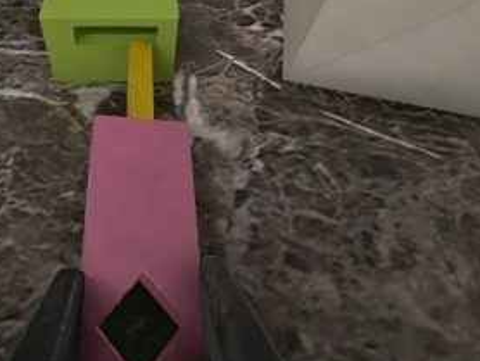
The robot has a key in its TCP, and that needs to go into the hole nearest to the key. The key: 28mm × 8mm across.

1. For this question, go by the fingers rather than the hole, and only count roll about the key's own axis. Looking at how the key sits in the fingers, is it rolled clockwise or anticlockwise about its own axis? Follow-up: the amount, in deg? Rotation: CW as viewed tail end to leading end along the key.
clockwise, 12 deg

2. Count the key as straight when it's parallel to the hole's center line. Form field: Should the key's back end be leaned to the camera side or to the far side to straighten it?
The back end should be leaned 6° to the camera side.

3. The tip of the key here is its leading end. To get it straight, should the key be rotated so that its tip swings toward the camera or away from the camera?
Away from the camera

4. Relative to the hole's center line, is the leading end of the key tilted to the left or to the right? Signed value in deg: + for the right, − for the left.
0

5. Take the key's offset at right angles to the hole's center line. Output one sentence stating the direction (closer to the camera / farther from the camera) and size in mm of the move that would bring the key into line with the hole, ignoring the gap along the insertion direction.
Move it 2 mm closer to the camera.

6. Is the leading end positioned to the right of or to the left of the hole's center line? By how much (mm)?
right, 8 mm

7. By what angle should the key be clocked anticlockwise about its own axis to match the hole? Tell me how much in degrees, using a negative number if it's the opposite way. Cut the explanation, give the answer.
11

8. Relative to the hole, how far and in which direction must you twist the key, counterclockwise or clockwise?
Twist it 11° counterclockwise.
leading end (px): (139, 43)
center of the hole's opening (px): (116, 35)
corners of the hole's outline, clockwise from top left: (72, 26), (158, 26), (158, 44), (75, 44)
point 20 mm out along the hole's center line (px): (113, 81)

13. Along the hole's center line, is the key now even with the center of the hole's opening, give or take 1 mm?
yes
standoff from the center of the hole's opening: 1 mm
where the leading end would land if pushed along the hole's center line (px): (139, 41)
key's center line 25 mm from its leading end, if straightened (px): (139, 101)
